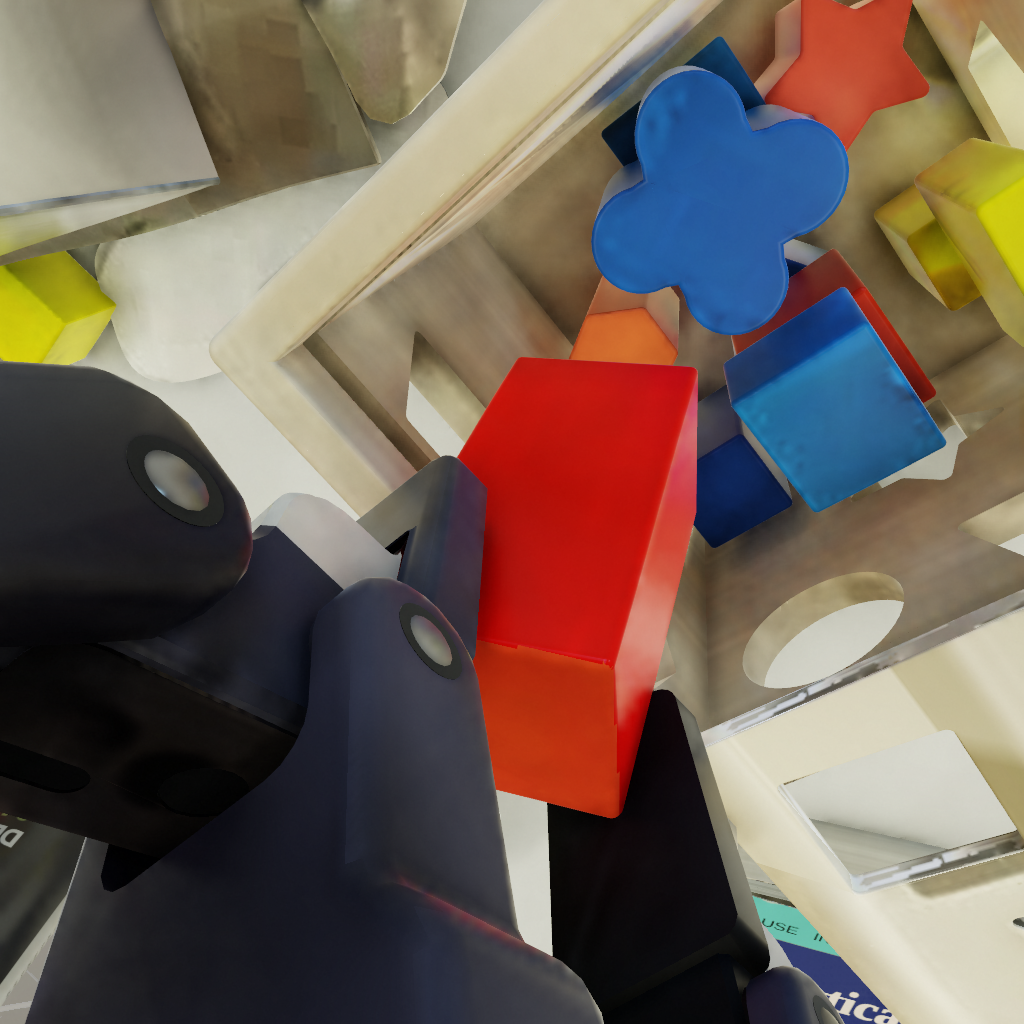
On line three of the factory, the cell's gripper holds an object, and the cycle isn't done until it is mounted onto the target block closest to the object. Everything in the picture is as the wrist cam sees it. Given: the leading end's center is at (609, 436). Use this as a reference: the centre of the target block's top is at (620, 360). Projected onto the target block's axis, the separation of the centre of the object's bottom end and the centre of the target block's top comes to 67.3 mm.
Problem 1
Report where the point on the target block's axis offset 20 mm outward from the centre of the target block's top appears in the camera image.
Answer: (614, 388)

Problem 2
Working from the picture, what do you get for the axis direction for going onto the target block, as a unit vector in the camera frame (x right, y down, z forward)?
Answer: [0.19, -0.47, 0.86]

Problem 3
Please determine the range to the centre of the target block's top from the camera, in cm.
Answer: 20.1 cm

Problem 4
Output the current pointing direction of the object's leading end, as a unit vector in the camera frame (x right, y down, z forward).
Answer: [0.32, -0.62, 0.72]

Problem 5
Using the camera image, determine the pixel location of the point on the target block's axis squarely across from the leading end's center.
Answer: (593, 481)

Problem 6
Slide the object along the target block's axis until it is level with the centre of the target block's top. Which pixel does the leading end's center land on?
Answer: (632, 326)

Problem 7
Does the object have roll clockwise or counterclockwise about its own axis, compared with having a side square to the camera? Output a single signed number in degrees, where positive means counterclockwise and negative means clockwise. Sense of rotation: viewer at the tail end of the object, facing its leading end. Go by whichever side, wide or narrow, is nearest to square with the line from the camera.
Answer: 21

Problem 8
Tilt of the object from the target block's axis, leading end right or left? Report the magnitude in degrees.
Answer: 7 degrees right

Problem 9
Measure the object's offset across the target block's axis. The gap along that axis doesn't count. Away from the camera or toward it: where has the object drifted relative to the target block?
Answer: Toward it

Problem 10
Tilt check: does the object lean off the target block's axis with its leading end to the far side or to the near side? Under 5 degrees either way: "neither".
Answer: Near side

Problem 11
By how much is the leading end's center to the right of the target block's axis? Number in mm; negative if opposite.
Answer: 1.0

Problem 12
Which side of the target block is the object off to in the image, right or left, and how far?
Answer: Right, 1.0 mm

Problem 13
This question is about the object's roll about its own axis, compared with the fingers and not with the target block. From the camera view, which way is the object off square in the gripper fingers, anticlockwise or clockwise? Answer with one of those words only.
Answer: clockwise

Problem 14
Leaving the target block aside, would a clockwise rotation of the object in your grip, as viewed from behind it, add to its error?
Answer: Yes
